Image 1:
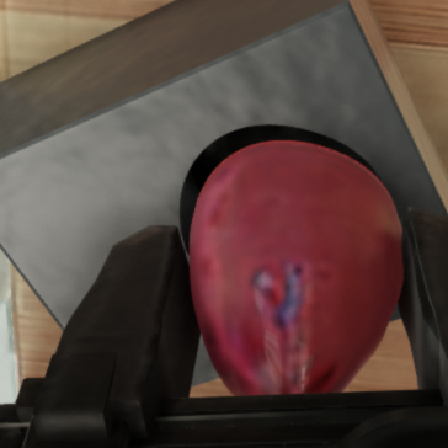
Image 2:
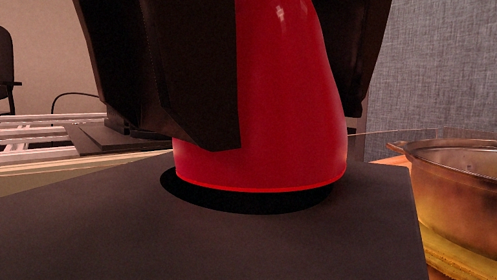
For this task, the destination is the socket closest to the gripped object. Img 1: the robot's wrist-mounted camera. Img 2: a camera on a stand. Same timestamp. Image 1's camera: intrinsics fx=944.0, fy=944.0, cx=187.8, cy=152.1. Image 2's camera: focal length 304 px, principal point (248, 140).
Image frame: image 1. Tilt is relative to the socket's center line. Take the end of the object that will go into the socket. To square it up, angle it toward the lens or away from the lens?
Toward the lens

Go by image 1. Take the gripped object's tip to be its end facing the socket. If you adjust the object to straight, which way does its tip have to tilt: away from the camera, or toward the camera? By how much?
Toward the camera, 4 degrees

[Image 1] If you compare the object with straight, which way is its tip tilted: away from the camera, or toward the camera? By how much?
Away from the camera, 4 degrees

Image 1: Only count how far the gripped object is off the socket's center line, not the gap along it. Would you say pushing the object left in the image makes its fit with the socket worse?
No

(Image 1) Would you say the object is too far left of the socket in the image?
No

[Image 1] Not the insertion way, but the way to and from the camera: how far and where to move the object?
2 mm closer to the camera

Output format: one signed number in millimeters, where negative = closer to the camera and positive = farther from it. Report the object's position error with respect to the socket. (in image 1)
2

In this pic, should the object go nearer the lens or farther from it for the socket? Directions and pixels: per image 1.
Nearer
